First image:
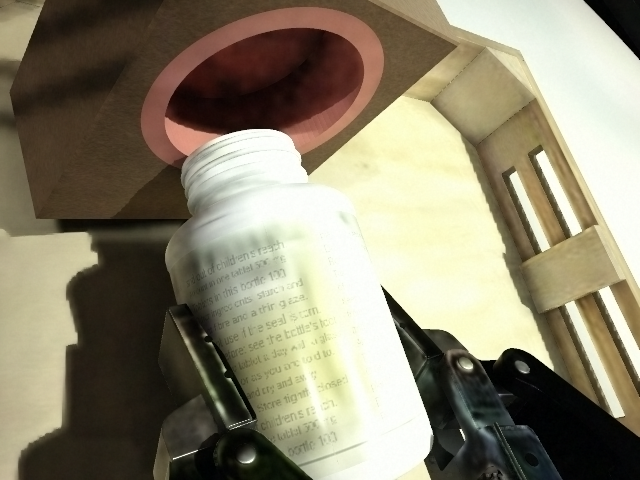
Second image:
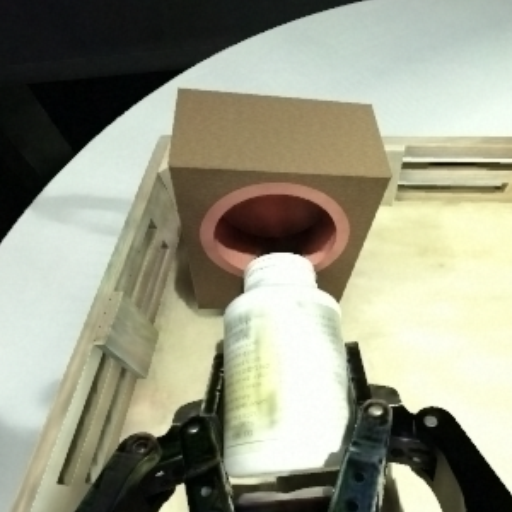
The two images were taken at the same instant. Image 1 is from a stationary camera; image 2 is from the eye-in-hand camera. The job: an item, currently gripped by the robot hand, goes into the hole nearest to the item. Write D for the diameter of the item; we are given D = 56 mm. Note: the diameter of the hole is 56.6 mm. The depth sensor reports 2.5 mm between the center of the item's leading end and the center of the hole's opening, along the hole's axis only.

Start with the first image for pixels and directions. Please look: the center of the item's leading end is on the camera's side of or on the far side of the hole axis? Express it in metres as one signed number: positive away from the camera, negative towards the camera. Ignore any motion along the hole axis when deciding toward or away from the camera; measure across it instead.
0.0170

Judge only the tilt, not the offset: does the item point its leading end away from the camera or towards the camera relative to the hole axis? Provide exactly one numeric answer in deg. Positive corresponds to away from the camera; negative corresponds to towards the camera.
-3

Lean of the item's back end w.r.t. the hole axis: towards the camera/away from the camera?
Away

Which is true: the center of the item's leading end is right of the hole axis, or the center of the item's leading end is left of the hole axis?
Left

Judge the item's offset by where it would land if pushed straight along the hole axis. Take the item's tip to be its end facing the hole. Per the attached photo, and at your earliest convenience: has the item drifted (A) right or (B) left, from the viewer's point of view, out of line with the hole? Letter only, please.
B

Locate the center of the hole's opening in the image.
[268, 107]

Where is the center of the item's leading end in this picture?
[239, 158]

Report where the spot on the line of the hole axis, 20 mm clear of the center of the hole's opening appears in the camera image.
[293, 168]

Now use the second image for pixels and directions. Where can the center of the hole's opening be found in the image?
[276, 240]

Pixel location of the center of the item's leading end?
[279, 271]

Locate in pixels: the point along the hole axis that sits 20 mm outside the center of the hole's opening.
[278, 275]

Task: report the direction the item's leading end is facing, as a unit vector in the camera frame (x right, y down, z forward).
[-0.09, -0.90, 0.43]

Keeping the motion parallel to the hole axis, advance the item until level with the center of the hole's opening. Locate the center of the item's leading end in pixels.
[279, 267]

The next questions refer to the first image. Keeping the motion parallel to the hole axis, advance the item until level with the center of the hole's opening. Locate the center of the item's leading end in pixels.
[236, 152]
